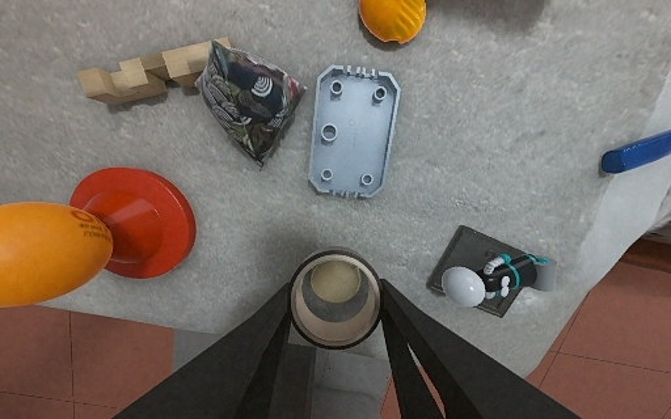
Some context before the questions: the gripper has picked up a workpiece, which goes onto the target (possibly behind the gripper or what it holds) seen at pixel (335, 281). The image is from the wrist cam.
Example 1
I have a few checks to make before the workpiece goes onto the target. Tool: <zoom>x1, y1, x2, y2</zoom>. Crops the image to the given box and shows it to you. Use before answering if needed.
<zoom>280, 210, 420, 350</zoom>
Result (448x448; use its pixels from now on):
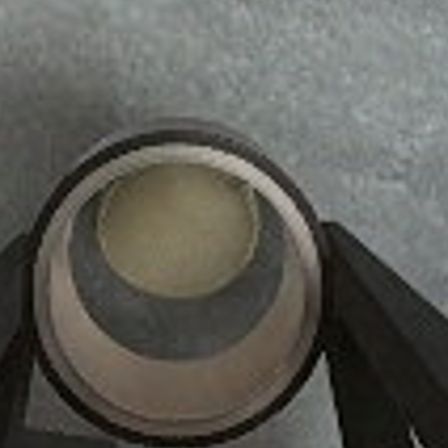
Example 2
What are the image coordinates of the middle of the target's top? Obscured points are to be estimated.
(177,230)
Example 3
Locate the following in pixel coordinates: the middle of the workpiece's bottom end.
(177,250)
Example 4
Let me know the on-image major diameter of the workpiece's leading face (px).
272 px
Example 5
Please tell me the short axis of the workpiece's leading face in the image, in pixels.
267 px
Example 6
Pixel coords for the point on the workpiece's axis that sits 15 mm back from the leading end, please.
(177,283)
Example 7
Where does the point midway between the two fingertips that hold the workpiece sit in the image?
(177,254)
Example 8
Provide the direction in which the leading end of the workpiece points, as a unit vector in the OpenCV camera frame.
[0.00, 0.05, 1.00]
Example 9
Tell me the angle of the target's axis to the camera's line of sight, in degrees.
32°
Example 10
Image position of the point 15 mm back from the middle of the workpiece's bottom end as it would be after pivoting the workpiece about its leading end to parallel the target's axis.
(178,306)
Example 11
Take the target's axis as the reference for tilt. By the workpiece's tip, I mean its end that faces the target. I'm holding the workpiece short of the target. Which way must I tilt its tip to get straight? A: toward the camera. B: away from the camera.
A
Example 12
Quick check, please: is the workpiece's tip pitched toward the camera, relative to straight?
No
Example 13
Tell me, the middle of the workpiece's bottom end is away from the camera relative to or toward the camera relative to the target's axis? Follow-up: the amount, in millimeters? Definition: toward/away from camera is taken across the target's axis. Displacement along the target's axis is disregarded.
Toward, 0.5 mm
